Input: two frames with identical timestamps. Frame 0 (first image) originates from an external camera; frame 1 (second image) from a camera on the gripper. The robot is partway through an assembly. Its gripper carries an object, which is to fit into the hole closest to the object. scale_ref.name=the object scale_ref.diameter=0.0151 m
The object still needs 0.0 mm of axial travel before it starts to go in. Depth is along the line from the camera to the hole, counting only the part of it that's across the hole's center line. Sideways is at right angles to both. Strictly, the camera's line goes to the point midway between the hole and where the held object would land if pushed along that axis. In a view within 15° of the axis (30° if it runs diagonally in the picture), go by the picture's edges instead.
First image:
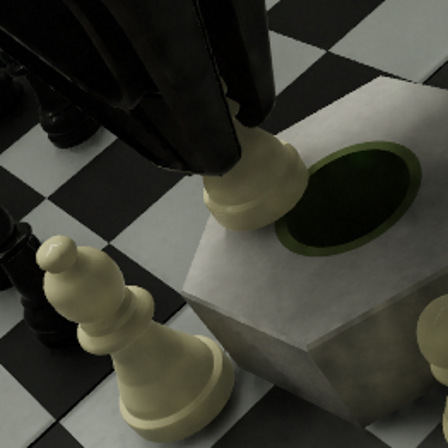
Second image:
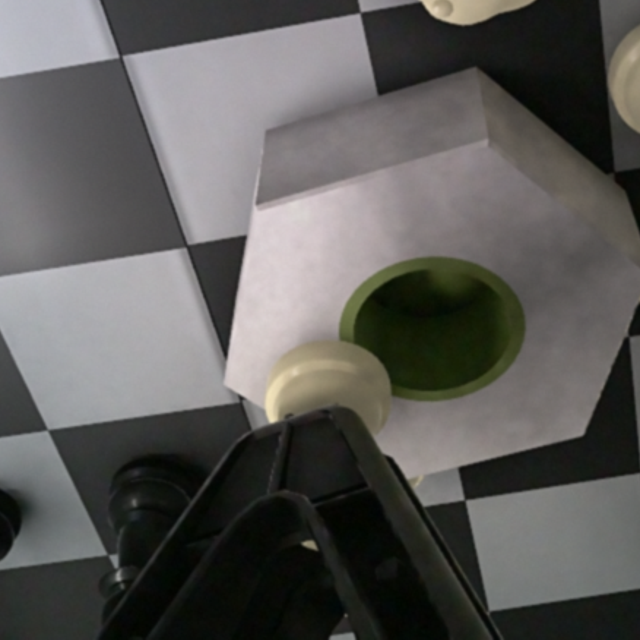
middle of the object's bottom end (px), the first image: (262, 194)
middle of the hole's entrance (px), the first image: (347, 196)
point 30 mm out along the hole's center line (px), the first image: (241, 18)
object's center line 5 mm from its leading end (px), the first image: (245, 169)
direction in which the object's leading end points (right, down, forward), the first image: [0.34, 0.62, 0.71]
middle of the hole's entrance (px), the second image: (432, 332)
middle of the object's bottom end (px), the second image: (328, 386)
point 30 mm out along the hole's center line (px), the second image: (447, 529)
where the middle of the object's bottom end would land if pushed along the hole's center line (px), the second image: (328, 385)
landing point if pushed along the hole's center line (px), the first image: (262, 194)
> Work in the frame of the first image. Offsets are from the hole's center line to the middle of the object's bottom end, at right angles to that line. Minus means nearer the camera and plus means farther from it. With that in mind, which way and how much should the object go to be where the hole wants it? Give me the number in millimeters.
-11.2 mm
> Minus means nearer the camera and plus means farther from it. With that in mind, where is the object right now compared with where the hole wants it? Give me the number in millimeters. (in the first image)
+11.2 mm
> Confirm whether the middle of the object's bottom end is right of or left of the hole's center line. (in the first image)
left
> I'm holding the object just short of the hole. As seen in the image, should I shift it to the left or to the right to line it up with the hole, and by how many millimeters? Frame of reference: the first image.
To the right, 9.9 mm
